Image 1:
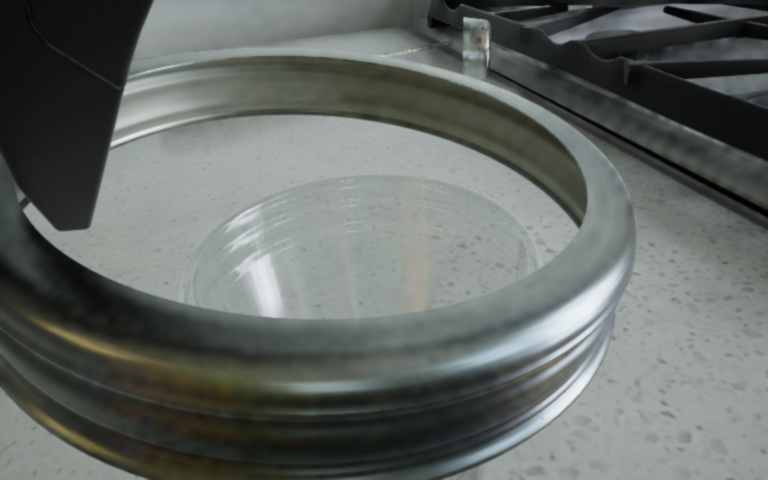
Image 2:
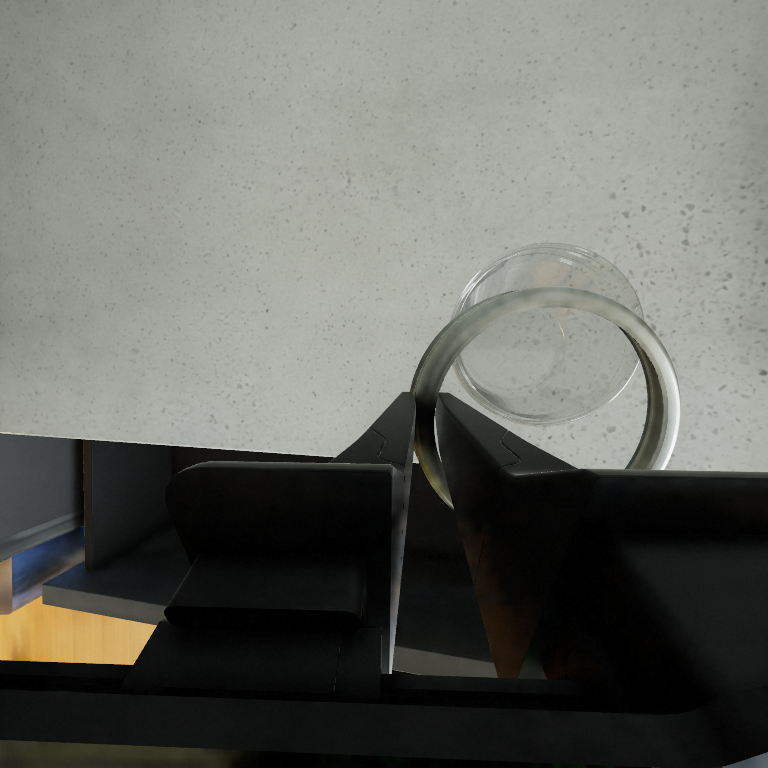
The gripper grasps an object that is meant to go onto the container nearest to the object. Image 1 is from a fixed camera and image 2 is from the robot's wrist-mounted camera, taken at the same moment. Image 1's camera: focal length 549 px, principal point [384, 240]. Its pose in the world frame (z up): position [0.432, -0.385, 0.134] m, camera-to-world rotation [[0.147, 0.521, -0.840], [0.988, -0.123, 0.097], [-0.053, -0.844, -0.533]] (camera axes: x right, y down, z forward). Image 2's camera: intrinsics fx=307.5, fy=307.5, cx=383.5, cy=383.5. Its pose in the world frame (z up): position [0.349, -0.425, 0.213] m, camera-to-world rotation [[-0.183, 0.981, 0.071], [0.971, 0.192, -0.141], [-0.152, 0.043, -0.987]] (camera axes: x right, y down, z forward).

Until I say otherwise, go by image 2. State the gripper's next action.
Tilt the object's rear end 5 degrees toward the top of the picture and 7 degrees nearer to the camera, pivoting on its leading end. Move the object 31.5 mm toward the top of the picture and 14.6 mm further from the camera. Then slide it straight on.
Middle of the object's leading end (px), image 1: [317, 226]
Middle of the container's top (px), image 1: [360, 247]
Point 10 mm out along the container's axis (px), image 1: [356, 210]
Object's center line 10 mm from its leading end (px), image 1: [319, 170]
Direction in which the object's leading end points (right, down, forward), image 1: [-0.10, 0.81, 0.57]
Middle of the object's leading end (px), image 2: [527, 412]
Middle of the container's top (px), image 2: [544, 335]
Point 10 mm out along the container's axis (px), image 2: [553, 332]
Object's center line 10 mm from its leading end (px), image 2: [540, 418]
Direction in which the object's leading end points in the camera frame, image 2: [0.03, -0.14, 0.99]
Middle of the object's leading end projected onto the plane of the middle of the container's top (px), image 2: [509, 404]
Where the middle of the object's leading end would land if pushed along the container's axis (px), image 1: [334, 352]

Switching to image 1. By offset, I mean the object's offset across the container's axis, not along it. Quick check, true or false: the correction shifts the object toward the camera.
False

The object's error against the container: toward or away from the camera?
Toward
